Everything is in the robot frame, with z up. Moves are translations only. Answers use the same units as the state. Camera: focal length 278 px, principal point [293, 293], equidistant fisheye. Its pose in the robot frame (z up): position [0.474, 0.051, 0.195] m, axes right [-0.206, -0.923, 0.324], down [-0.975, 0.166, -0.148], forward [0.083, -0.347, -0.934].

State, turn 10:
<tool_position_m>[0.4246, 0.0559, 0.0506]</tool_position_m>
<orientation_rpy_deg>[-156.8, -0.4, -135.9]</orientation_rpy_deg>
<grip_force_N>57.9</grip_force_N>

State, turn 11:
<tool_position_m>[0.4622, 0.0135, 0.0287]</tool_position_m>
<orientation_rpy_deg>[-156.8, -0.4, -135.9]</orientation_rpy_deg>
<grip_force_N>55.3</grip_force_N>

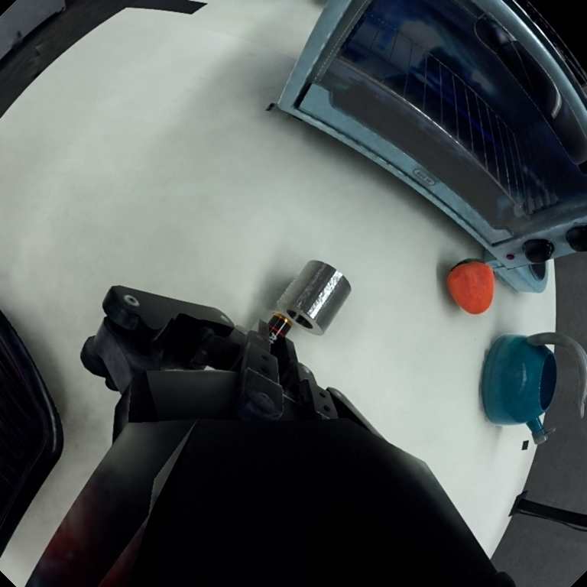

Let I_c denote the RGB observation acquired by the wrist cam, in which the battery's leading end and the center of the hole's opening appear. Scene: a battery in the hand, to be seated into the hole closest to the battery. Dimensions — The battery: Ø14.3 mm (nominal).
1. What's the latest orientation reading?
[-156.8, -0.4, -135.9]
